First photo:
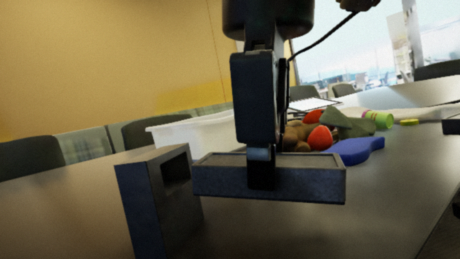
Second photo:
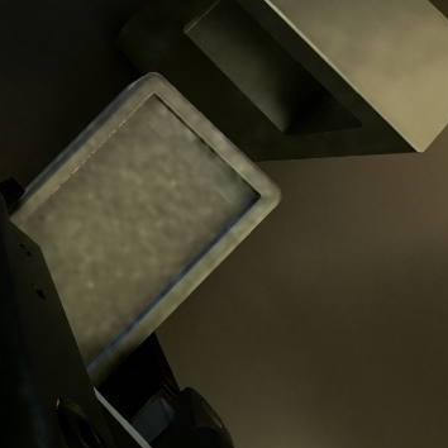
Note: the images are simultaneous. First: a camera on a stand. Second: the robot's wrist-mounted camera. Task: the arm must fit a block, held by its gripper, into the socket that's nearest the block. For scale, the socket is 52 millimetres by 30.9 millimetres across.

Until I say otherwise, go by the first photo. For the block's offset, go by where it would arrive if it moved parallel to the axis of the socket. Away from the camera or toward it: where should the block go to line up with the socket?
Toward it
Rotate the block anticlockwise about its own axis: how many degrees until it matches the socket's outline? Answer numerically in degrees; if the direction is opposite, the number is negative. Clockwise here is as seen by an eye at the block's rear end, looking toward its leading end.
0
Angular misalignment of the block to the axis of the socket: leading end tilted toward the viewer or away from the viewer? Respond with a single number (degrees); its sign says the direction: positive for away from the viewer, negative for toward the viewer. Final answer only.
-4
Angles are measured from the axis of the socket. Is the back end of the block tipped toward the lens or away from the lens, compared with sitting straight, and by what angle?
Away from the lens, 4°
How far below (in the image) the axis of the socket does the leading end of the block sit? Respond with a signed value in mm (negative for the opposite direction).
2.6
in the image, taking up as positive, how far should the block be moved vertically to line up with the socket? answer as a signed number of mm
+2.6 mm
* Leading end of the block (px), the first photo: [201, 172]
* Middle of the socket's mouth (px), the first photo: [177, 172]
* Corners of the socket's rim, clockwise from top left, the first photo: [159, 164], [186, 151], [191, 178], [166, 197]
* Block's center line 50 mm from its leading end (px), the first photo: [252, 173]
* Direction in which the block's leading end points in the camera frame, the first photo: [-0.96, 0.01, 0.27]
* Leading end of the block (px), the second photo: [201, 129]
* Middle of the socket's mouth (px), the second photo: [260, 71]
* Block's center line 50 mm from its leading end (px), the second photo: [86, 245]
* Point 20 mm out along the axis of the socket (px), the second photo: [217, 114]
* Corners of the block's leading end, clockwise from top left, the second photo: [135, 80], [156, 66], [287, 192], [238, 181]
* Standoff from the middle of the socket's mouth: 26.0 mm
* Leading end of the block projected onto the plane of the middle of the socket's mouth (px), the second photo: [256, 74]
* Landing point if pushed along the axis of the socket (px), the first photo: [177, 174]
